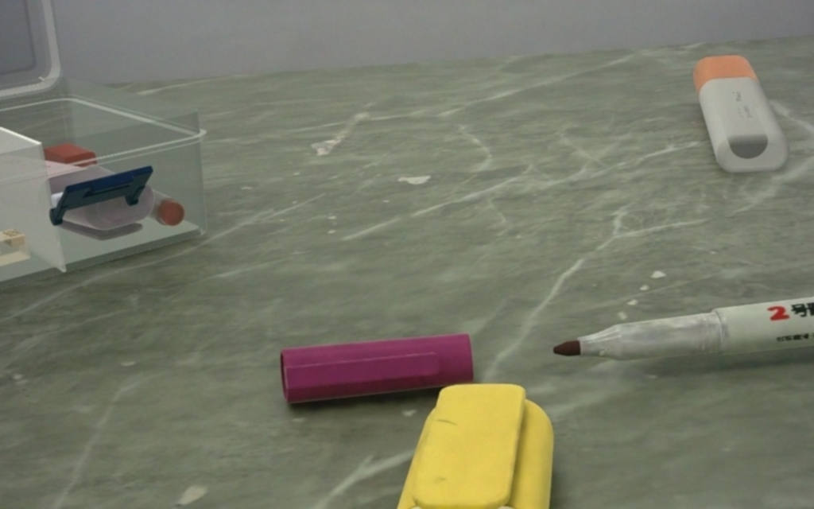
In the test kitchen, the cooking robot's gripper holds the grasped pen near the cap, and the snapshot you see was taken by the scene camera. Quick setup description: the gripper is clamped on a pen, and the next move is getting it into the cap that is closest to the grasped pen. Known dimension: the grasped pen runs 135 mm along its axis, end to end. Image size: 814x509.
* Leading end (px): (553, 350)
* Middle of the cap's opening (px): (470, 357)
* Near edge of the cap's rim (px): (472, 357)
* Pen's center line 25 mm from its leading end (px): (669, 337)
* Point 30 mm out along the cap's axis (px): (608, 344)
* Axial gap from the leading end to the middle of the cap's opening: 17.2 mm
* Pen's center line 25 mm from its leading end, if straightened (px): (669, 338)
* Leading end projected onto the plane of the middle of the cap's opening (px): (472, 358)
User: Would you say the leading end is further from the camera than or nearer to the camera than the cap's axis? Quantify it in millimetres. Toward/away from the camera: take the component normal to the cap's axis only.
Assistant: Can't tell exactly from this view: somewhere between 18.0 mm nearer and 3.0 mm nearer. A closer look or another angle would help.
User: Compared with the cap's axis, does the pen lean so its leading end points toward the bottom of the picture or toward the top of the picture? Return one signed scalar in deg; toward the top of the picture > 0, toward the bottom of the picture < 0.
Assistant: -1
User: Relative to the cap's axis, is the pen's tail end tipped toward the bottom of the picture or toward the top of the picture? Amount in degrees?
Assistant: 1 degree up
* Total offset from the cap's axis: 5.2 mm
